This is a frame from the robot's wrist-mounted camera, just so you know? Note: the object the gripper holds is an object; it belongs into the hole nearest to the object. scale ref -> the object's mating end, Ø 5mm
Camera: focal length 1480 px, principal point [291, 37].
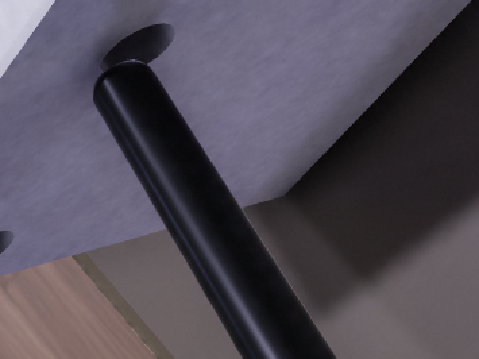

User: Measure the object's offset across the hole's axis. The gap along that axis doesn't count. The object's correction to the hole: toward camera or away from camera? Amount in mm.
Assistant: Away from camera, 0.7 mm.
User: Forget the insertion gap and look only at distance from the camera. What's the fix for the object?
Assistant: Move it away from the camera.
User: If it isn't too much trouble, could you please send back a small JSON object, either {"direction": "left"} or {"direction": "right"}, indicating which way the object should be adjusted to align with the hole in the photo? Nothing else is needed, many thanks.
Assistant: {"direction": "right"}
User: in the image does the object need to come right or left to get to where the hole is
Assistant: right
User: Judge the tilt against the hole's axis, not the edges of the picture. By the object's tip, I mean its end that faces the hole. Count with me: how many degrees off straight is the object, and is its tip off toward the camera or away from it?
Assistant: 8 degrees, away from the camera.
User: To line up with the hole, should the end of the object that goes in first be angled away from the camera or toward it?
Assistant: toward
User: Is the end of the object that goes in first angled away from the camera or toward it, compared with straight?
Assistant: away
